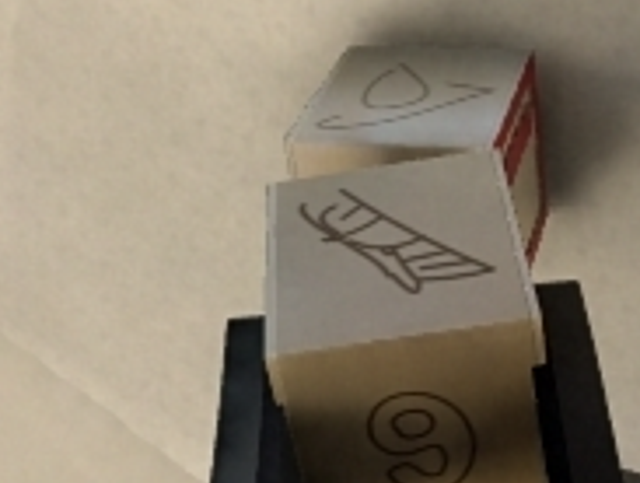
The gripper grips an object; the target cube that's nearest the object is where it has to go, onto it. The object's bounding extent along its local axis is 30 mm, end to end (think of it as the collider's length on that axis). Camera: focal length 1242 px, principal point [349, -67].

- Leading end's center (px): [398, 252]
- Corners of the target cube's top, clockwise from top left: [283, 138], [493, 149], [512, 335], [313, 315]
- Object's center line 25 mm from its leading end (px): [415, 401]
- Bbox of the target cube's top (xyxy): [283, 138, 512, 335]
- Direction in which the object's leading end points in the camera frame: [-0.05, -0.45, 0.89]
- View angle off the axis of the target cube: 39 degrees
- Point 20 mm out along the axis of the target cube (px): [353, 329]
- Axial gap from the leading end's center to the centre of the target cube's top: 8 mm
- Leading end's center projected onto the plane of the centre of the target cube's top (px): [413, 218]
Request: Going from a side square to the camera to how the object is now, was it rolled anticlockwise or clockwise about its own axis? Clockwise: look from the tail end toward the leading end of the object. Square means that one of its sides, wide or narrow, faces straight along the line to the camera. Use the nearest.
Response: Anticlockwise
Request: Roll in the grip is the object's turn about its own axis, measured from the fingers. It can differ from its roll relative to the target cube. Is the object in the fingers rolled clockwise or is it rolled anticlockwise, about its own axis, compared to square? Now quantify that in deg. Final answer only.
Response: Anticlockwise, 1 degree
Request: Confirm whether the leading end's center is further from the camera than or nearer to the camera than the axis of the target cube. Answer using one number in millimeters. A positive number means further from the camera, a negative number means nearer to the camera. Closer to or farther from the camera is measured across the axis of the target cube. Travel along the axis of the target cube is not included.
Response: -4
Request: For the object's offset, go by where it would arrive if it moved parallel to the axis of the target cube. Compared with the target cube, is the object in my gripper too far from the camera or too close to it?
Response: It's too close to the camera.
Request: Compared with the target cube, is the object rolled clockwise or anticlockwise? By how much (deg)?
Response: 0 degrees
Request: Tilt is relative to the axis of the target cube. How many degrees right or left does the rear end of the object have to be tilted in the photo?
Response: 21° left.
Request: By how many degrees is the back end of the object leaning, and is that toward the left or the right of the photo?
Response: 21°, toward the right.
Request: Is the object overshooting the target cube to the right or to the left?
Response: right
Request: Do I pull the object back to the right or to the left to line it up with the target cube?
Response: left
